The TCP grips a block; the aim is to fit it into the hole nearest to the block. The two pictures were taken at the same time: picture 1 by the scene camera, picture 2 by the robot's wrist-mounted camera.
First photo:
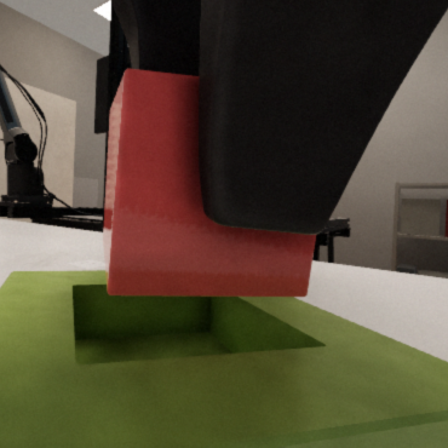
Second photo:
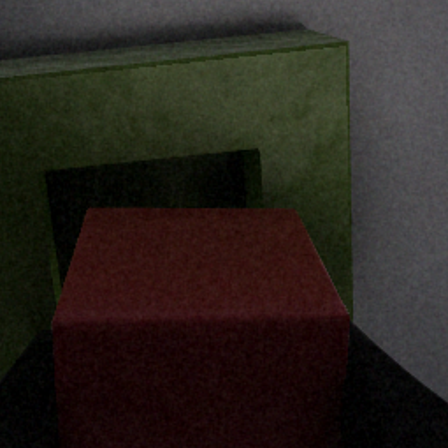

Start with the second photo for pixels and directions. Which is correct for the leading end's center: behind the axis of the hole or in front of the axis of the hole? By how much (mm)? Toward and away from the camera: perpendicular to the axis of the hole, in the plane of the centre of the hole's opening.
behind, 5.7 mm
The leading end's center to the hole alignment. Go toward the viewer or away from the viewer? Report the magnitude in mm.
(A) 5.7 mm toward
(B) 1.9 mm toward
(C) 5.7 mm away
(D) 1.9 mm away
A
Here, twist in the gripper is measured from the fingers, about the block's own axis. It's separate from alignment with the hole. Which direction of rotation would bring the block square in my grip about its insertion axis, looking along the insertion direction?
Counterclockwise
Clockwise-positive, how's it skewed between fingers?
+3°
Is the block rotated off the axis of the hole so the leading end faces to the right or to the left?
right
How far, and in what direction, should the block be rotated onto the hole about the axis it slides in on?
5 degrees counterclockwise
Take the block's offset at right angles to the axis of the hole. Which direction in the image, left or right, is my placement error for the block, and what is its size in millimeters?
Right, 3.8 mm
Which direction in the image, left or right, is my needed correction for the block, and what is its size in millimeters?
Left, 3.8 mm
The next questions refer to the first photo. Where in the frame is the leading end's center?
(182, 264)
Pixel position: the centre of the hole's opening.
(168, 308)
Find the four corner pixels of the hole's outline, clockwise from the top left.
(69, 285), (211, 282), (328, 346), (76, 365)
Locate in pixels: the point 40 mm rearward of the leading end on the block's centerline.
(197, 102)
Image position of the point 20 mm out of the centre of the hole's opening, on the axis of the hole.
(172, 224)
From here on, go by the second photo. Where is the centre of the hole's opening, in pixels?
(160, 261)
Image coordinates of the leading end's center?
(192, 301)
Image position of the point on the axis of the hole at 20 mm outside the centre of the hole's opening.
(173, 308)
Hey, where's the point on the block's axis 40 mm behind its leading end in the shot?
(202, 442)
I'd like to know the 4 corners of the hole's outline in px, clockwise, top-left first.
(35, 172), (259, 144), (270, 340), (66, 373)
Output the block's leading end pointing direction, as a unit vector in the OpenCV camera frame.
[-0.04, -0.27, 0.96]
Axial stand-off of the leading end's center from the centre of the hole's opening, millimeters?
9.6 mm
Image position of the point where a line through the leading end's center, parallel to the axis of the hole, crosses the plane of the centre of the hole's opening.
(185, 279)
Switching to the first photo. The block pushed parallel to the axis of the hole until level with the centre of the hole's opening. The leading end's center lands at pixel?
(181, 301)
